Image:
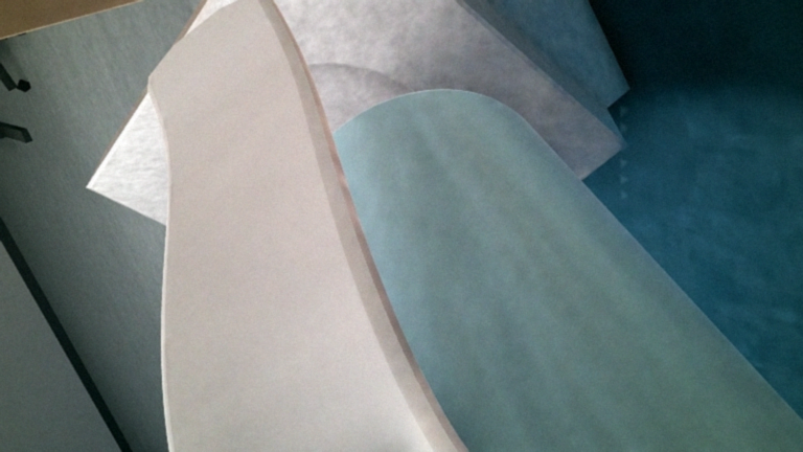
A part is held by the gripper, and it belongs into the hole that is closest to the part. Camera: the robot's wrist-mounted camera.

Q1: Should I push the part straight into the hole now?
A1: Not yet. Tilt the part's rear end 10° left, pivoting on its leading end. Move the part 23.8 mm left and 11.6 mm farther from the camera. Then push it straight in.
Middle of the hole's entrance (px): [335, 171]
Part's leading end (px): [421, 201]
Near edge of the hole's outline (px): [325, 63]
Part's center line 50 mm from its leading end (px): [483, 355]
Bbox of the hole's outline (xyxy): [213, 64, 452, 254]
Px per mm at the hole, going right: 3.3
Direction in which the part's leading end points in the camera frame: [-0.22, -0.64, 0.74]
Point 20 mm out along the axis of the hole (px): [333, 215]
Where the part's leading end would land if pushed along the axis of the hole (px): [414, 137]
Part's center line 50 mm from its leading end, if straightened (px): [441, 364]
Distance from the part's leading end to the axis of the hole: 26.5 mm
